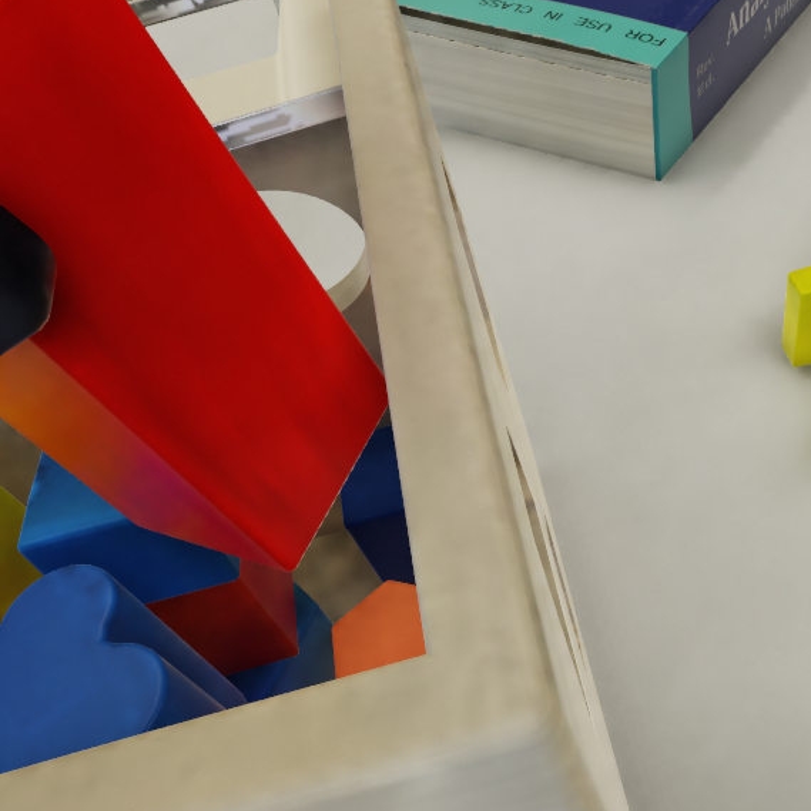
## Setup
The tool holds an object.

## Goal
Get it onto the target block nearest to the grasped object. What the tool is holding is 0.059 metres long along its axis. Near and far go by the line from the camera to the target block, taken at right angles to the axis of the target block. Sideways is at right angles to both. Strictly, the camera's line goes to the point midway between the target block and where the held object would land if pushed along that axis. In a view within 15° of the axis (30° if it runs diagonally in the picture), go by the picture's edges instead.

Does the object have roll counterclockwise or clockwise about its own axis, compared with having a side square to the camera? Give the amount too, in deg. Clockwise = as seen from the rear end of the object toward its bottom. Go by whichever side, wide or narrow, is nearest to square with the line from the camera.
24 degrees counterclockwise

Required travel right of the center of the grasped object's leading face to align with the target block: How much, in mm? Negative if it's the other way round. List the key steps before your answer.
Bottom at [267, 460], target block at [395, 639]
Gap along the axis ≈ 54.3 mm
Pushed straight on, it lands at [395, 638]
Its miss has a component of 1.0 px right
Scale that way ≈ 5.51 px/mm
Offset = 1.0 / 5.51 = 0.2 mm
So: -0.2
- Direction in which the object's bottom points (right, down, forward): [0.30, 0.50, 0.81]
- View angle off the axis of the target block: 33 degrees
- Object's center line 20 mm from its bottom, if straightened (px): [193, 356]
